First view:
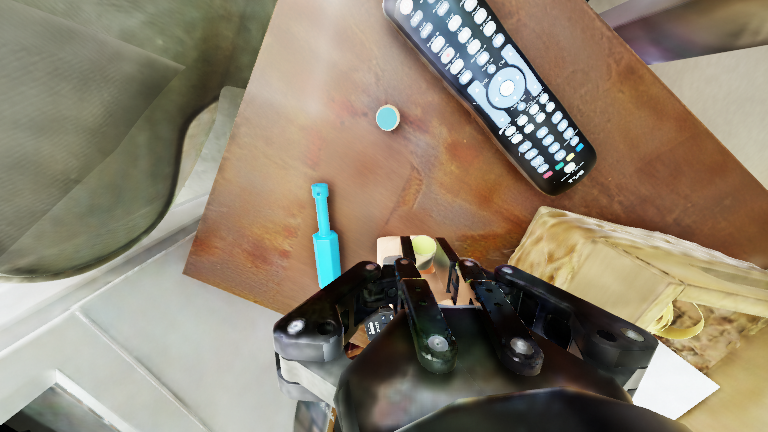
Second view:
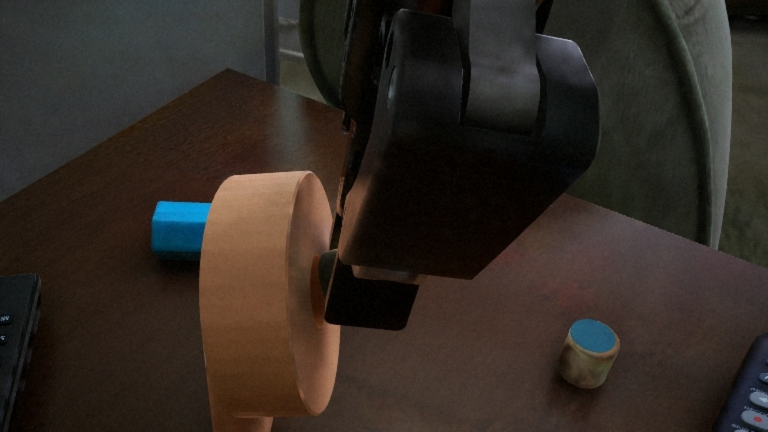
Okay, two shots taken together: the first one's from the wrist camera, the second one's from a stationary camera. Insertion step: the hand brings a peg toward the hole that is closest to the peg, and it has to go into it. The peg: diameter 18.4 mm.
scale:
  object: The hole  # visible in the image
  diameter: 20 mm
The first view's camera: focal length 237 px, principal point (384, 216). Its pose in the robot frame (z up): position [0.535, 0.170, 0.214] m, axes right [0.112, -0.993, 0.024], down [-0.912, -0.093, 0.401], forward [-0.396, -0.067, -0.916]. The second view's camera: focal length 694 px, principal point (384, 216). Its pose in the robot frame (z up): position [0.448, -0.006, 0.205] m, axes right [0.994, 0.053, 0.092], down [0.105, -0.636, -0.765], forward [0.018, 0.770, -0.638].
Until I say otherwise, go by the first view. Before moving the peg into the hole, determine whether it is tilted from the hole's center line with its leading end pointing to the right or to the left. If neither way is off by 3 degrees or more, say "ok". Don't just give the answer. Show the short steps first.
Leading end at (419, 260)
10 mm back along its center line: (421, 252)
If it were straight, that would be at (422, 250)
The difference has a component of 0.1 px to the left
At about 1.42 px/mm, that's 0.1 / 1.42 = 0.1 mm
Its rear end leans asin(0.1 / 10) = 1° that way, so its leading end points to the right
So: ok
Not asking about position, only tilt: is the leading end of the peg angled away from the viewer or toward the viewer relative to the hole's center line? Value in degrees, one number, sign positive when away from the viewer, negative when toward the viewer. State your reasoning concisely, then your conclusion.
If it were straight, the peg would be seen about 46° from end-on
It's seen about 35° from end-on
Its rear end leans 46 - 35 = 11° toward the viewer, so its leading end points away from the viewer
So: 11
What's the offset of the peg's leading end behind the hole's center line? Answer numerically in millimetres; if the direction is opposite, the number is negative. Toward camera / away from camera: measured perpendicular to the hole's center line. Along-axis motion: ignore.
0.0
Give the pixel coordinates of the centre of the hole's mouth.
(423, 263)
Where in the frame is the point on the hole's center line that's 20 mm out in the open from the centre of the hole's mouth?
(429, 244)
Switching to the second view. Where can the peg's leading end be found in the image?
(328, 285)
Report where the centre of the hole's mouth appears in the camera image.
(318, 290)
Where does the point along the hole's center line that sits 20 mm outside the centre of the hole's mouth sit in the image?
(391, 287)
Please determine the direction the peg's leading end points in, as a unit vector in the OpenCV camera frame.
[-0.96, 0.23, 0.17]
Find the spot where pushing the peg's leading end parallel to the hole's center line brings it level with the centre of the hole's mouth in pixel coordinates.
(320, 285)
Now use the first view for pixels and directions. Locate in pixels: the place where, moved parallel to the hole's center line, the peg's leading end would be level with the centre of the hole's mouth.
(418, 262)
